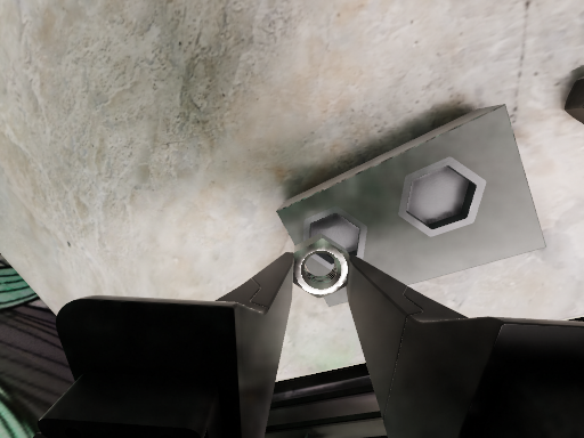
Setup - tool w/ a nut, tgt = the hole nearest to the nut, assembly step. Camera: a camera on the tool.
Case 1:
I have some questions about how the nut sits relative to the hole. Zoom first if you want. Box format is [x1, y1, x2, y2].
[260, 190, 380, 310]
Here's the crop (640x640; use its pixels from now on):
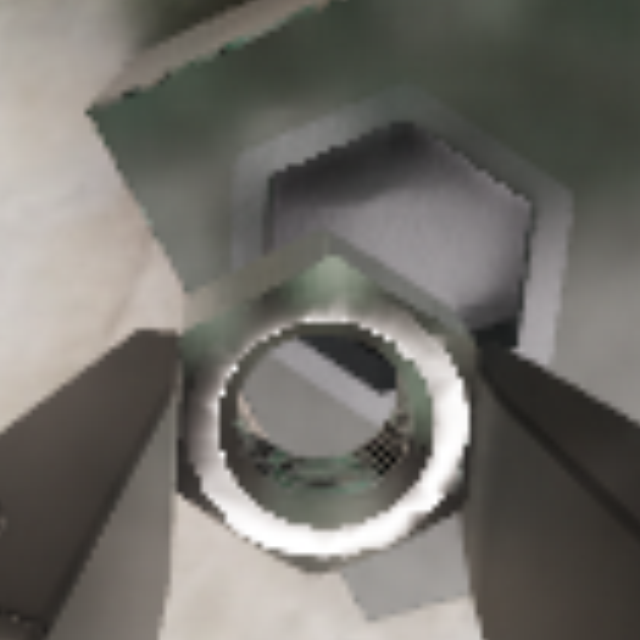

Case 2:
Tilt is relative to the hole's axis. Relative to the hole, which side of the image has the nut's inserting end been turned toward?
Left

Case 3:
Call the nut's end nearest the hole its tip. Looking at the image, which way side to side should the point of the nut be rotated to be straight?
Right

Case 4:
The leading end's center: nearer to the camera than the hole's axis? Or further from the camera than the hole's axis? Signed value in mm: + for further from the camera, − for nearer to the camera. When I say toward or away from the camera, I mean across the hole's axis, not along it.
1.3

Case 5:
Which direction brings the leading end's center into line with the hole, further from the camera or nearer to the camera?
Nearer

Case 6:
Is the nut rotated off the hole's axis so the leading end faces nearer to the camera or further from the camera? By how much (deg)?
12.3° further

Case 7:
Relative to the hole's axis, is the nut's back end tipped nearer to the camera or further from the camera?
Nearer
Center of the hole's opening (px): [392, 262]
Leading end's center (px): [314, 373]
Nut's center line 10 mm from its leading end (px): [323, 414]
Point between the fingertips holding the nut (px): [296, 395]
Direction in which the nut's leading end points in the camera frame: [0.04, -0.16, 0.99]
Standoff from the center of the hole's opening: 23.5 mm
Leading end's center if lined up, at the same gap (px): [377, 373]
